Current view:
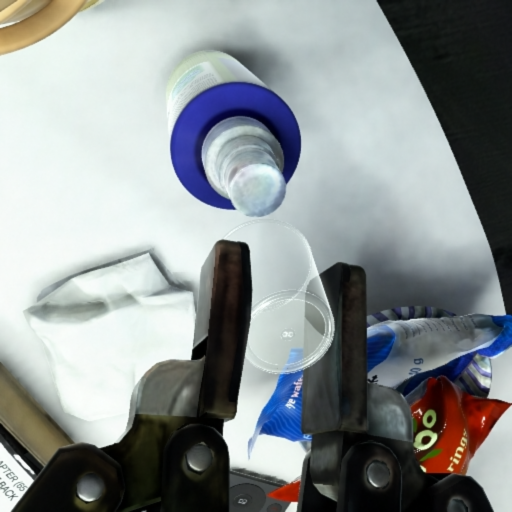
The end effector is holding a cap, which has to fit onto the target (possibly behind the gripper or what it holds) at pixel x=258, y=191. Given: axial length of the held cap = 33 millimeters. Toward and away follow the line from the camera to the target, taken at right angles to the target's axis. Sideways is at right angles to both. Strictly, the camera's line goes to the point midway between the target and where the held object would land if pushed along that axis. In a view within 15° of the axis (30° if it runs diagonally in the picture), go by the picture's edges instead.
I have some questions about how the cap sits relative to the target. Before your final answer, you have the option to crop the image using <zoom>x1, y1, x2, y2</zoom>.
<zoom>140, 140, 420, 420</zoom>
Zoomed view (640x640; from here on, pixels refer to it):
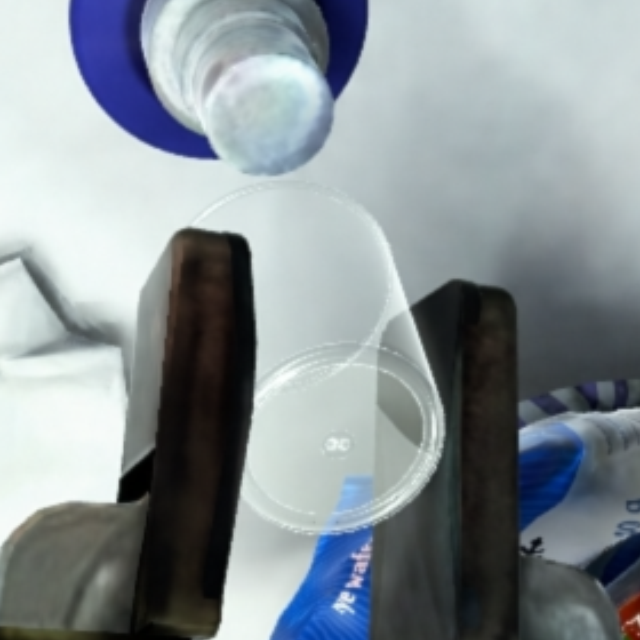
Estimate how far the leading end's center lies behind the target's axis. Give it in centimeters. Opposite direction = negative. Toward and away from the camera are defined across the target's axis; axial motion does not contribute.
0.8
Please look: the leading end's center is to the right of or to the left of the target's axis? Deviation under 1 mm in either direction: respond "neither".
left
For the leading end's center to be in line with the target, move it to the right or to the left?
right
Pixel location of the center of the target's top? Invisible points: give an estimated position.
(270, 118)
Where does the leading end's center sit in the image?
(278, 289)
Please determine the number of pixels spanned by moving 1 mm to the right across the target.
7.5
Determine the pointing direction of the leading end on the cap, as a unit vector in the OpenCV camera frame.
[-0.16, -0.42, 0.89]
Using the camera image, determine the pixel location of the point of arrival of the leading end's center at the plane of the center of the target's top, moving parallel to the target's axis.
(241, 194)
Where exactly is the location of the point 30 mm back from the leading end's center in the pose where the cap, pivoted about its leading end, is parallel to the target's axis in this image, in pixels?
(330, 425)
